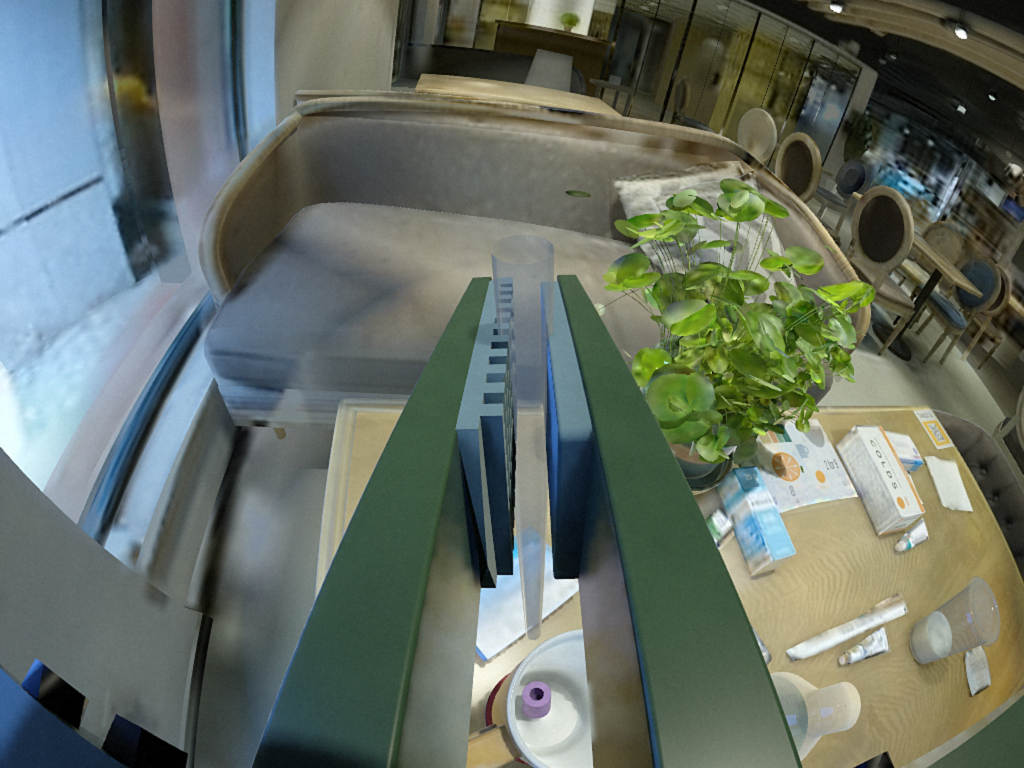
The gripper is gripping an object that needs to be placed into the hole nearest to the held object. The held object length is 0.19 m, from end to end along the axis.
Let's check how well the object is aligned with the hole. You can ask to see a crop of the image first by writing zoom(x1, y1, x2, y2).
zoom(450, 570, 610, 730)
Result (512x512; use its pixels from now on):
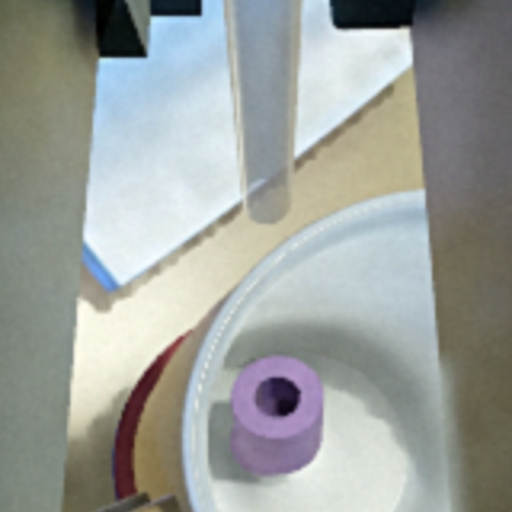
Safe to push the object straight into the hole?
Not yet. Tilt the object's rear end 11.6 degrees further from the camera, pivoting on its leading end. Then slide it straight in.
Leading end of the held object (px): (267, 201)
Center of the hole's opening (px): (277, 396)
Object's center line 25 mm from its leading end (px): (266, 163)
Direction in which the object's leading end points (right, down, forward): [0.05, 0.69, 0.72]
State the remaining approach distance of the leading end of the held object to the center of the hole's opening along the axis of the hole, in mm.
Hard to tell at this size: roughly 99 to 132 mm. A closer look would settle it.
